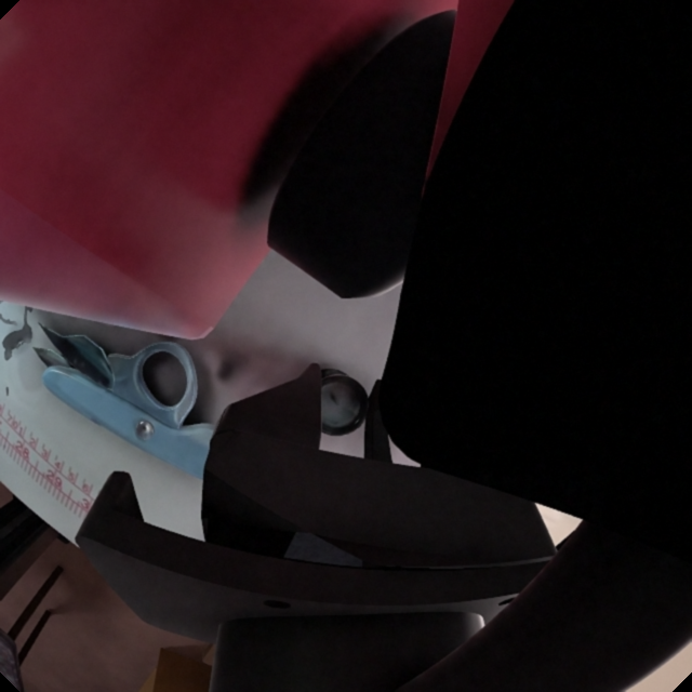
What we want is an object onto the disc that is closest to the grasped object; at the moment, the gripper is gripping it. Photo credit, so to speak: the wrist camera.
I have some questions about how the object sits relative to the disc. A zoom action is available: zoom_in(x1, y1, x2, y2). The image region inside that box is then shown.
zoom_in(270, 360, 410, 500)
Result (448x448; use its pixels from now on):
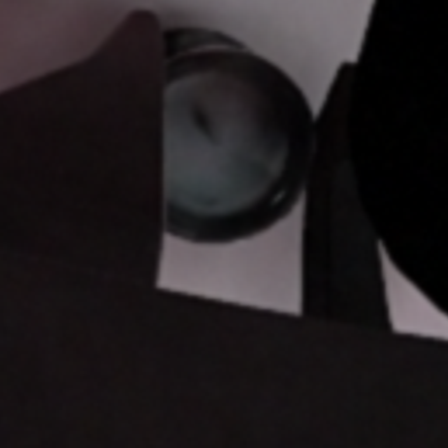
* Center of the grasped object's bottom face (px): (216, 144)
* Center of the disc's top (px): (191, 127)
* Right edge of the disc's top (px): (285, 123)
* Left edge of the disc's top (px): (93, 131)
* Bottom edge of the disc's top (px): (192, 223)
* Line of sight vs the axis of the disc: 16°
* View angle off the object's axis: 13°
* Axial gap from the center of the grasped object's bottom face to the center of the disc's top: 16 mm
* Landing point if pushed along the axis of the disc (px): (190, 128)
